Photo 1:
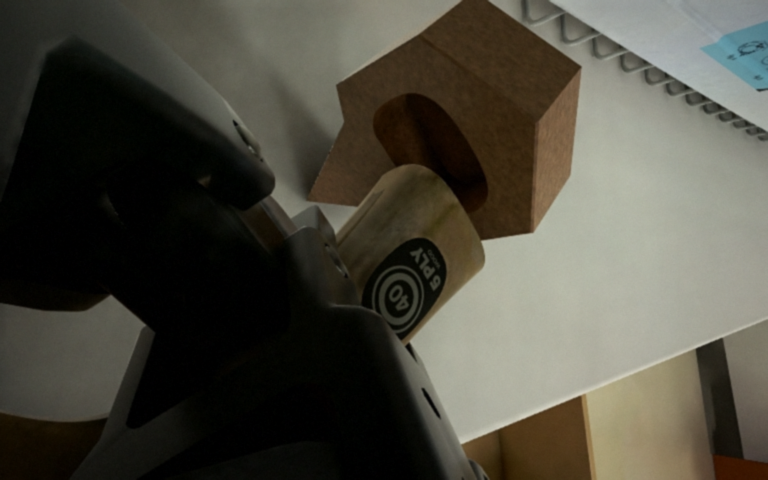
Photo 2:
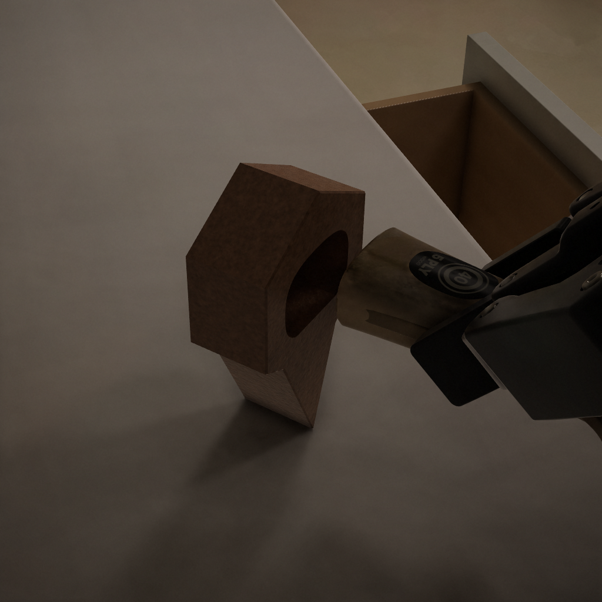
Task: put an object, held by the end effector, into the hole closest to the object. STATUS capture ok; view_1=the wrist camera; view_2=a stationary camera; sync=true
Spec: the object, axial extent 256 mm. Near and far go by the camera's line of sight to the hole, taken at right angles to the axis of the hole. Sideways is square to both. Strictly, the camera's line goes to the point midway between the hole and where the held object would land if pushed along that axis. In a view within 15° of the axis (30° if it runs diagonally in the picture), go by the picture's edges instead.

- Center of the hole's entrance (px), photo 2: [317, 281]
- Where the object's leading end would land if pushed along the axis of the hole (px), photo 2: [340, 263]
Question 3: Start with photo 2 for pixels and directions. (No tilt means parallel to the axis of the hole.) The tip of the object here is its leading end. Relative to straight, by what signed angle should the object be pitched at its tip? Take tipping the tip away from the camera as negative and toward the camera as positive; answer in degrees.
+3°
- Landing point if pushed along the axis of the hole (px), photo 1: [451, 201]
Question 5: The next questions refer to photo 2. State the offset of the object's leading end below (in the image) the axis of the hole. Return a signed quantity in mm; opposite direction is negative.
-7.4
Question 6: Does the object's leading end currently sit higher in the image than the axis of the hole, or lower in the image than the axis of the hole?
Higher
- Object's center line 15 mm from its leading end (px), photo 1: [402, 254]
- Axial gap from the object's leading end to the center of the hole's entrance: 8.5 mm
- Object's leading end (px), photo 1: [435, 220]
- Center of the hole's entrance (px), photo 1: [431, 158]
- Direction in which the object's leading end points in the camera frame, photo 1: [0.58, -0.56, 0.59]
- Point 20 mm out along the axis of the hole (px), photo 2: [377, 305]
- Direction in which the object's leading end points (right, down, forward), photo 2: [-0.81, -0.37, 0.44]
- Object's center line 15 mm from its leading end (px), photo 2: [408, 291]
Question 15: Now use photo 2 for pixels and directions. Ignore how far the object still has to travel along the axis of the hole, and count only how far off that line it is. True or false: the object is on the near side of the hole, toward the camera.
False
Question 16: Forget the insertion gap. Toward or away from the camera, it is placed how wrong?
Too far away from the camera
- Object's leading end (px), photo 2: [365, 272]
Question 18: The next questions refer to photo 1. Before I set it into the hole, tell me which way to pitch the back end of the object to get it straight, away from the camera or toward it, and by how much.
Away from the camera by 2°
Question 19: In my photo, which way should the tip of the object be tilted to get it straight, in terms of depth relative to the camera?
Toward the camera
